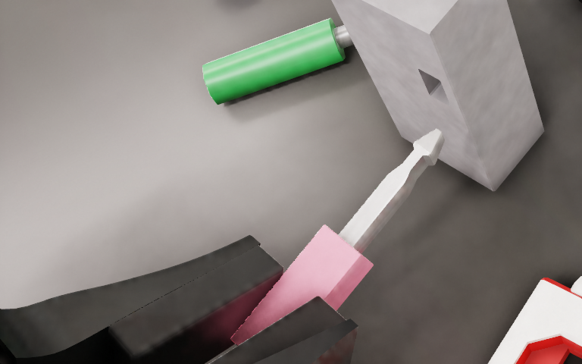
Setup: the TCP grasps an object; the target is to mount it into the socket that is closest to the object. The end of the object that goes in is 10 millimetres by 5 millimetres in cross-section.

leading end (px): [440, 133]
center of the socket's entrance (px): [434, 88]
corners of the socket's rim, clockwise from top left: [417, 68], [440, 80], [451, 107], [429, 95]
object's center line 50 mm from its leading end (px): [311, 291]
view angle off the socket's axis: 72 degrees
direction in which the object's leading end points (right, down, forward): [0.64, -0.77, 0.01]
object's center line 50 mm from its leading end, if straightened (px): [310, 289]
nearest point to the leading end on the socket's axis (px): [411, 115]
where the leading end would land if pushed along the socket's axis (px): [464, 105]

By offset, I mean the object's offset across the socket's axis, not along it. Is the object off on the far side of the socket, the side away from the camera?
No

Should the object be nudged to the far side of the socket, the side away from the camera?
Yes

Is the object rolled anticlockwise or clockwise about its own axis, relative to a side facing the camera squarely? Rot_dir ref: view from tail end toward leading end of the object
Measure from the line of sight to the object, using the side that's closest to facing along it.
anticlockwise

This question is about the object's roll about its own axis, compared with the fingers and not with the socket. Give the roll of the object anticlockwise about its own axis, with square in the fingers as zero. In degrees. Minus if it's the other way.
-9

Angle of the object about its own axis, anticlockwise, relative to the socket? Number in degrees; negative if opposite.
-15

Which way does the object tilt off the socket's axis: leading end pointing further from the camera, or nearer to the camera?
nearer

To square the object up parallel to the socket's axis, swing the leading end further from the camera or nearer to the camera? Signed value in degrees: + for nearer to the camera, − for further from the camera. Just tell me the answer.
-9
